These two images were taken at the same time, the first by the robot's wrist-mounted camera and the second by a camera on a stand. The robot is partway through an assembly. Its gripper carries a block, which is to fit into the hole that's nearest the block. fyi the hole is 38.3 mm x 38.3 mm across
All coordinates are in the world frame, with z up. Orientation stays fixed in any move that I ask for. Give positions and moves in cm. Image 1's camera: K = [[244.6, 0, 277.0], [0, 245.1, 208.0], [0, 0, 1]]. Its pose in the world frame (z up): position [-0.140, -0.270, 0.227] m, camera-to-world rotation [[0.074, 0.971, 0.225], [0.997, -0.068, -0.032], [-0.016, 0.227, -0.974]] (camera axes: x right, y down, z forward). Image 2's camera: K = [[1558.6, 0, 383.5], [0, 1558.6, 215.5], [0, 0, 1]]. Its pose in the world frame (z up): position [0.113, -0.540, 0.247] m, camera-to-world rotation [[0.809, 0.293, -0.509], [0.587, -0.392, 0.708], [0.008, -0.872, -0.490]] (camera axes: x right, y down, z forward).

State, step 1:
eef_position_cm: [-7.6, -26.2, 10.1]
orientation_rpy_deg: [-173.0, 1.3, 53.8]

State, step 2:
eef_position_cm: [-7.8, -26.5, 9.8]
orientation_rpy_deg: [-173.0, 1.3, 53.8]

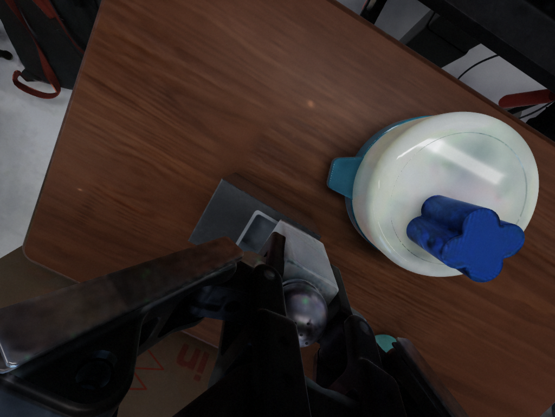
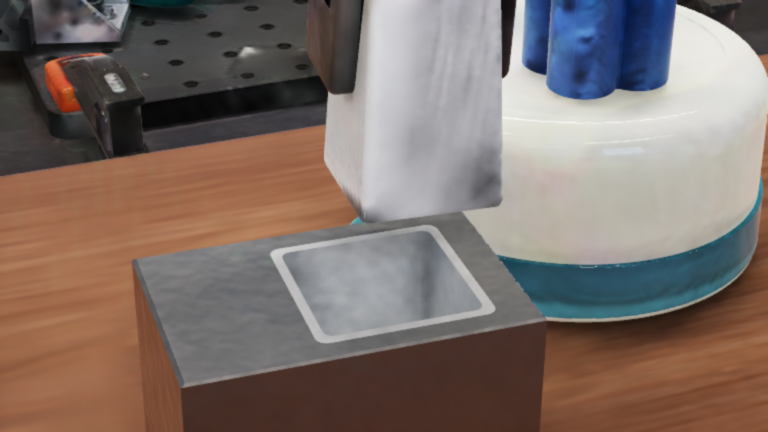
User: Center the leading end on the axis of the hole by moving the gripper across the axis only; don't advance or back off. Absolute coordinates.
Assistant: [-7.5, -28.2, 9.8]
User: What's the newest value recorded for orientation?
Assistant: [-173.0, 1.3, 53.8]
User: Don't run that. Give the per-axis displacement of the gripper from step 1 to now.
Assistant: [-0.2, -0.3, -0.3]
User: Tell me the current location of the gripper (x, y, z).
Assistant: [-7.8, -26.5, 9.8]
